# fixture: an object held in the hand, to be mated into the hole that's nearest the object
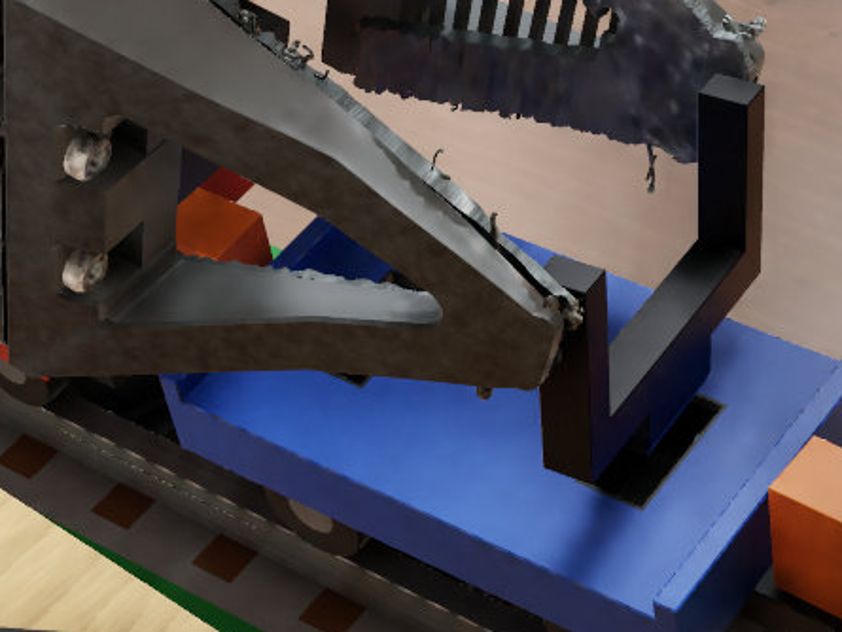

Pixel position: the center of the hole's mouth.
[652, 443]
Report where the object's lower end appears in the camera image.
[657, 413]
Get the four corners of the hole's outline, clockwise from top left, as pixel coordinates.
[663, 385], [718, 407], [640, 503], [584, 479]
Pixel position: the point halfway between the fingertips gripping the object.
[650, 219]
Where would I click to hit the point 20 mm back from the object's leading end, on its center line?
[655, 307]
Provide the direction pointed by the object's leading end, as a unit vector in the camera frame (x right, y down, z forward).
[0.08, 0.75, 0.66]
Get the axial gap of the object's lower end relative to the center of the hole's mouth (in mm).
3.9
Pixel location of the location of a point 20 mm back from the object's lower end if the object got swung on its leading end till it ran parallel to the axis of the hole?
[646, 318]
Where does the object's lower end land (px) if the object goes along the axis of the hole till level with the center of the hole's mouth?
[659, 430]
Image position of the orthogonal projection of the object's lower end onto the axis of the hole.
[650, 425]
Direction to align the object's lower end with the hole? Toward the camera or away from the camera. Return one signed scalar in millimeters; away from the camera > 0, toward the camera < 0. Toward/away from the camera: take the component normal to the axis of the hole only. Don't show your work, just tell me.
-2.3
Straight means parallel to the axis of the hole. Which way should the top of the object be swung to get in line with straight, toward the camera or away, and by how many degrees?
Toward the camera, 5.9°
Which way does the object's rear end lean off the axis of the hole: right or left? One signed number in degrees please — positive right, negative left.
4.2
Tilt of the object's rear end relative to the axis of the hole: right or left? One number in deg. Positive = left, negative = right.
-4.2
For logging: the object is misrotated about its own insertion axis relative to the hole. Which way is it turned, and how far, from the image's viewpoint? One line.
counterclockwise 5.3 degrees
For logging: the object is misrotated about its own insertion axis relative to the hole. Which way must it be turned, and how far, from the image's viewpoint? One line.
clockwise 5.3 degrees
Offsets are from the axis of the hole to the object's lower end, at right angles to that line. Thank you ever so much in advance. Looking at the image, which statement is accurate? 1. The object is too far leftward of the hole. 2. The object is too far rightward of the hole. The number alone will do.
2
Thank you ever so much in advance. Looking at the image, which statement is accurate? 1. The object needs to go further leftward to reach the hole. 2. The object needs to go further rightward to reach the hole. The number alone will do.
1
